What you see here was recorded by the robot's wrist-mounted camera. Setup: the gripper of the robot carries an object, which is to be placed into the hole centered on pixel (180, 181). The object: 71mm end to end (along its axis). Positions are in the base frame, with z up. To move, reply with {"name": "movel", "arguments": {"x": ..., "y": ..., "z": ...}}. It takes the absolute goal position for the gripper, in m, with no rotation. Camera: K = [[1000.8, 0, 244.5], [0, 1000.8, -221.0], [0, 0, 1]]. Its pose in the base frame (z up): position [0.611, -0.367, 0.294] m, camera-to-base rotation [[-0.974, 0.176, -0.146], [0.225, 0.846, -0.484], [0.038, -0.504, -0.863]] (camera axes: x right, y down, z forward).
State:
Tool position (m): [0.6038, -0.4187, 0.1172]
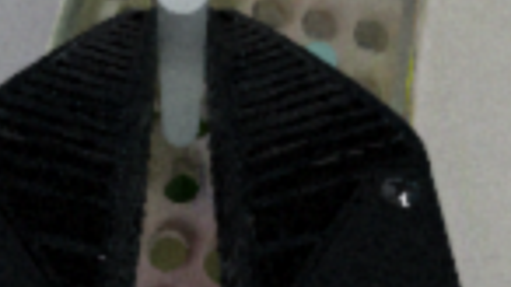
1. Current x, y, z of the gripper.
[0.6038, -0.4187, 0.1172]

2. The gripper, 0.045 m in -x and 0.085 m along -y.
{"name": "movel", "arguments": {"x": 0.5588, "y": -0.5037, "z": 0.1172}}

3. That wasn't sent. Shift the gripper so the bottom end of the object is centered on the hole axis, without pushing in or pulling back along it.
{"name": "movel", "arguments": {"x": 0.6058, "y": -0.4093, "z": 0.1172}}
